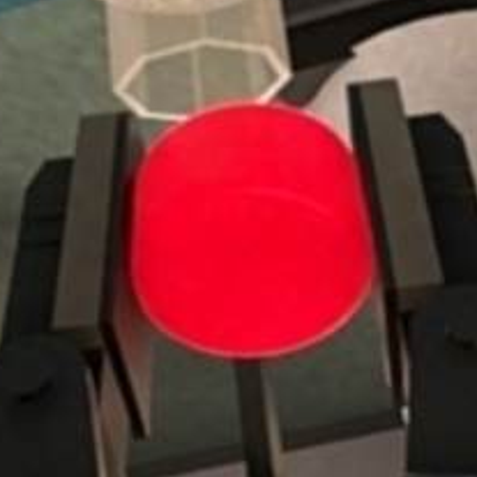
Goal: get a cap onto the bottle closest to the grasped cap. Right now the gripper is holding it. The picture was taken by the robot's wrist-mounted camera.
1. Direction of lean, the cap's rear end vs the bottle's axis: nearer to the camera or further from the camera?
Nearer

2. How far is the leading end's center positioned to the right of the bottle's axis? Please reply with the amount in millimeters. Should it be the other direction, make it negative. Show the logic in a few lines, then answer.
Leading end at (248, 187), bottle at (203, 83)
Gap along the axis ≈ 14.7 mm
Pushed straight on, it lands at (235, 88)
Its miss has a component of 31.1 px to the right
Scale that way ≈ 7.38 px/mm
Offset = 31.1 / 7.38 = 4.2 mm
Answer: 4.2

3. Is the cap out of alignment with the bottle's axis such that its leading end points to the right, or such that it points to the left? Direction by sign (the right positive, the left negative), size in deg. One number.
3

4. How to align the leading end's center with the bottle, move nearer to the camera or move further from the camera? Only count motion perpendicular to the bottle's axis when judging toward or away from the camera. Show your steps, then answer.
Leading end at (248, 187), bottle at (203, 83)
Gap along the axis ≈ 14.7 mm
Pushed straight on, it lands at (235, 88)
Its miss has a component of 8.9 px further from the camera
Scale that way ≈ 3.39 px/mm
Offset = 8.9 / 3.39 = 2.6 mm
Answer: Nearer

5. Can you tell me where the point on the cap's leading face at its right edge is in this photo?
(358, 175)

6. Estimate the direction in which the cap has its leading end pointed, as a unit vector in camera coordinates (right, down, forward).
[-0.08, -0.55, 0.83]
